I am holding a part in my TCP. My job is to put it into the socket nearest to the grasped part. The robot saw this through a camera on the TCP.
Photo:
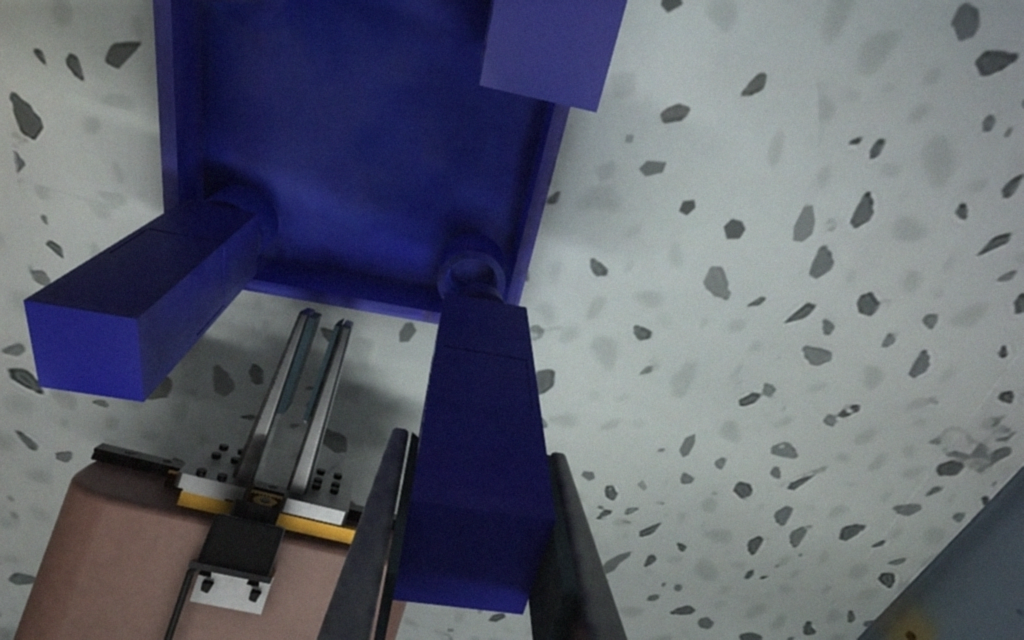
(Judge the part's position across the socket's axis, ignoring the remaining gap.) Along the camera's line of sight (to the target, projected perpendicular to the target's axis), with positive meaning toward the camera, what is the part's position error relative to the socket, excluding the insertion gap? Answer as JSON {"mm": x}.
{"mm": 9}
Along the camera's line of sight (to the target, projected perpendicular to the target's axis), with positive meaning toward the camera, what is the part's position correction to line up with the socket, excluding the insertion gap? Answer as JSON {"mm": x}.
{"mm": -9}
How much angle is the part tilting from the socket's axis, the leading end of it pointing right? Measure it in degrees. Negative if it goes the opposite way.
0
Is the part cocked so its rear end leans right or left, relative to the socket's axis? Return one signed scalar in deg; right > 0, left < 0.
0
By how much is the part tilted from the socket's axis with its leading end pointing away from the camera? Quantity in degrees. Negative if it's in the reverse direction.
1
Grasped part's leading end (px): (478, 305)
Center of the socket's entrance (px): (471, 283)
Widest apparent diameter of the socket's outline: 53 px
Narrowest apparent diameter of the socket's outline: 48 px
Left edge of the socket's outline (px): (444, 282)
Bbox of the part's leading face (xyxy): [453, 282, 503, 327]
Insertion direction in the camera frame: [-0.04, -0.47, 0.88]
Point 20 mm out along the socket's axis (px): (470, 301)
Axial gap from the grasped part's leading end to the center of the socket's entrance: 41 mm
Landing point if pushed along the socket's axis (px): (479, 266)
